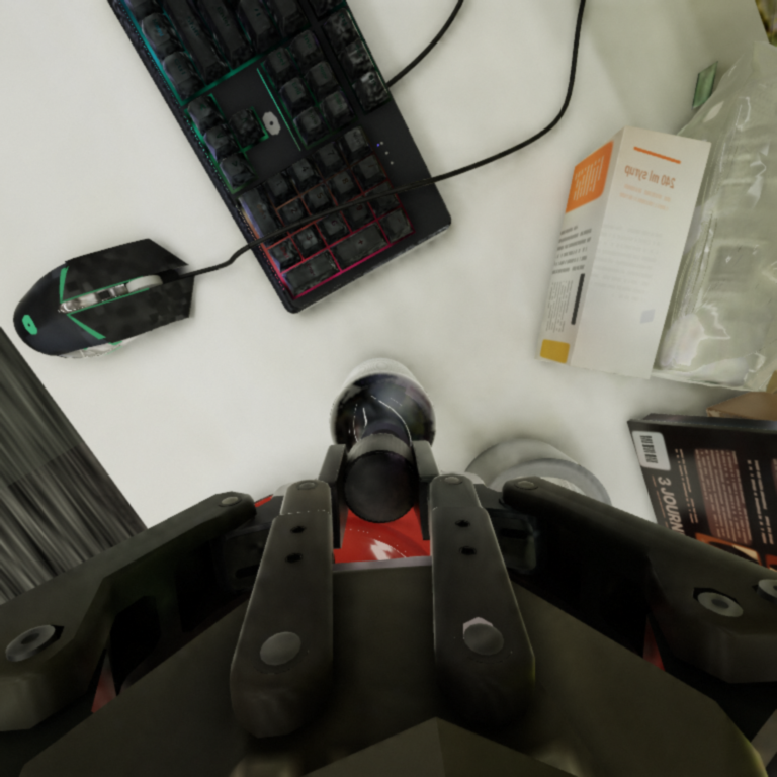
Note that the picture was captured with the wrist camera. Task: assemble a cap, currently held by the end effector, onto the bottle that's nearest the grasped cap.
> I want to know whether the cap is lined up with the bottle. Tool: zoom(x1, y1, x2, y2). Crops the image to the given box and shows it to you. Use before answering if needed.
zoom(320, 410, 430, 520)
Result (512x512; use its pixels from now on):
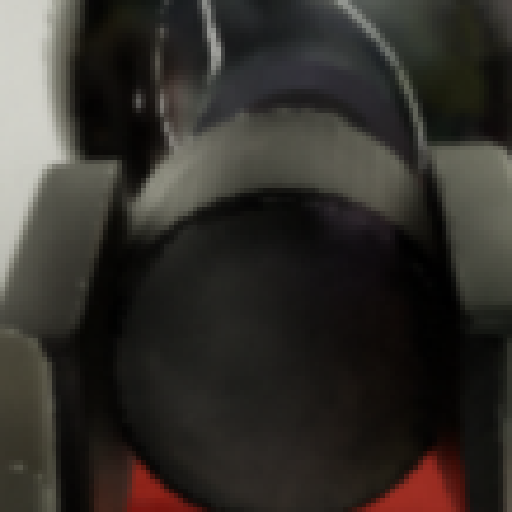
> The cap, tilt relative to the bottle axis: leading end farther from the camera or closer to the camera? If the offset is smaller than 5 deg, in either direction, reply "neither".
neither
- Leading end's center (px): (281,264)
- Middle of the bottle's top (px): (299,171)
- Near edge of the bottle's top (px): (294,59)
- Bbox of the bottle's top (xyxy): [184, 62, 413, 280]
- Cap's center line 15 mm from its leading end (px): (284,333)
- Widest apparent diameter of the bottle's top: 229 px
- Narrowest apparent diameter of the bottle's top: 218 px
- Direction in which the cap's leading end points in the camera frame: [-0.03, -0.14, 0.99]
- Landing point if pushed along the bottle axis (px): (279,174)
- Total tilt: 1 deg
